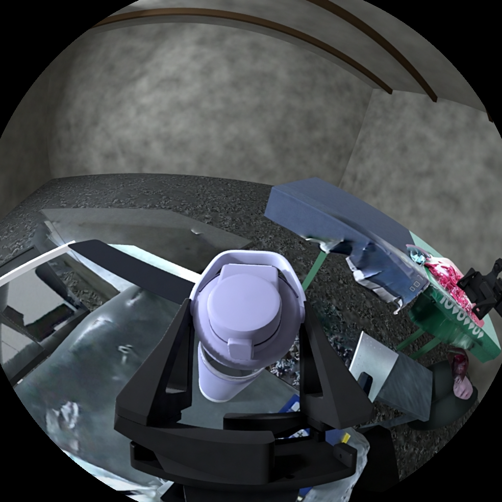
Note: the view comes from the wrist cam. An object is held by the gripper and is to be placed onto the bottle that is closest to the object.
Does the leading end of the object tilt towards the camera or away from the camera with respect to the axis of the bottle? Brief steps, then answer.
Leading end at (247, 322)
30 mm back along its center line: (246, 298)
If it were straight, that would be at (257, 298)
The difference has a component of 3.5 px towards the camera
At about 1.32 px/mm, that's 3.5 / 1.32 = 2.7 mm
Its top leans asin(2.7 / 30) = 5° that way, so its leading end points away from the camera
Answer: Away
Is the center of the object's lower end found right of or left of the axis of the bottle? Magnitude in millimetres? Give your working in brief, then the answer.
Leading end at (247, 322), bottle at (237, 344)
Gap along the axis ≈ 39.6 mm
Pushed straight on, it lands at (237, 344)
Its miss has a component of 0.8 px right
Scale that way ≈ 1.15 px/mm
Offset = 0.8 / 1.15 = 0.7 mm
Answer: Right, 0.7 mm
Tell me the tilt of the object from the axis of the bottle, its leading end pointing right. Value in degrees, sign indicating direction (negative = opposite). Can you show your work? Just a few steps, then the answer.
Leading end at (247, 322)
30 mm back along its center line: (246, 298)
If it were straight, that would be at (257, 298)
The difference has a component of 10.5 px left
At about 1.72 px/mm, that's 10.5 / 1.72 = 6.1 mm
Its top leans asin(6.1 / 30) = 12° that way, so its leading end points right
Answer: 12
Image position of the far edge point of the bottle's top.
(249, 316)
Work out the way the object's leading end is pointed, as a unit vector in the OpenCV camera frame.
[0.00, 0.77, 0.64]
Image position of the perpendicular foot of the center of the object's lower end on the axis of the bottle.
(246, 322)
